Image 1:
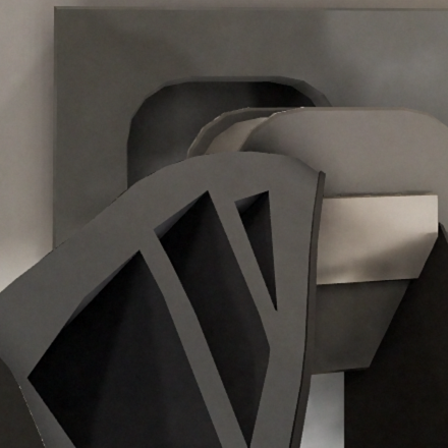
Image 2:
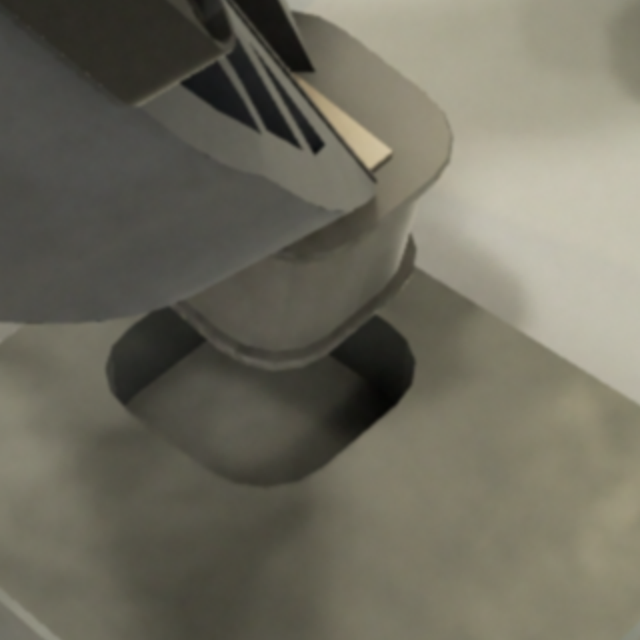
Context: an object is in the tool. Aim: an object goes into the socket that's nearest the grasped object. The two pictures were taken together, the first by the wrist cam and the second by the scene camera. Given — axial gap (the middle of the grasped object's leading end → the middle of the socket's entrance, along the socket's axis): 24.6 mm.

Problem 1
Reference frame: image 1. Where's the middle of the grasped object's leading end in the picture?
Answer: (290, 218)
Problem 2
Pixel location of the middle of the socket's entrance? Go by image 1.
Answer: (236, 185)
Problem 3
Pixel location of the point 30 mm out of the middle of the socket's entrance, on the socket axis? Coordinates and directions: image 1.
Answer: (260, 193)
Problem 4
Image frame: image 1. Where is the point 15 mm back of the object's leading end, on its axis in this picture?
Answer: (337, 232)
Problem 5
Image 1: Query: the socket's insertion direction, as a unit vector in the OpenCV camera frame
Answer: [-0.14, 0.09, 0.99]
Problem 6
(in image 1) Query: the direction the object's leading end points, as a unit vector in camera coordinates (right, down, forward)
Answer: [-0.33, 0.05, 0.94]
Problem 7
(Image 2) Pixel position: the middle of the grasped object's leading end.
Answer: (269, 247)
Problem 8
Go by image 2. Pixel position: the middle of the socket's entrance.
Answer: (260, 365)
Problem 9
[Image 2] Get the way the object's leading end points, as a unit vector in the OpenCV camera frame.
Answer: [-0.09, 0.53, 0.84]
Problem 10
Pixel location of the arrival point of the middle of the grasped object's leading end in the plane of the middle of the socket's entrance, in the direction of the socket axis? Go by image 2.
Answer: (267, 399)
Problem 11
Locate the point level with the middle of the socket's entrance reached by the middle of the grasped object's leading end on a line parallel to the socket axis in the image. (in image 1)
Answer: (266, 207)
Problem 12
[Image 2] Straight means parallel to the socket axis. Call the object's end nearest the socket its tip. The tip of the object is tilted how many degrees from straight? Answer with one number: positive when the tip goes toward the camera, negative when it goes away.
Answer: -9°
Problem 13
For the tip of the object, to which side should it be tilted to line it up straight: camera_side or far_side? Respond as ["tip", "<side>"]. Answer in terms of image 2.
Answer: ["tip", "camera_side"]
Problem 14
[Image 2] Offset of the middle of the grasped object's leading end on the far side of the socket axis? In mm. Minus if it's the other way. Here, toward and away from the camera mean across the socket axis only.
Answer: -5.4
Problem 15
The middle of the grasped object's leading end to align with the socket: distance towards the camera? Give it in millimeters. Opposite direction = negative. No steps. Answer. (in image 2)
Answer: -5.4
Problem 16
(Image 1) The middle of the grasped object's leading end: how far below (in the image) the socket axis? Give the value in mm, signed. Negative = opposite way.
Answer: +3.3
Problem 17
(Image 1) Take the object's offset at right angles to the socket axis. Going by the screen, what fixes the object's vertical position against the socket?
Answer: Bring it higher
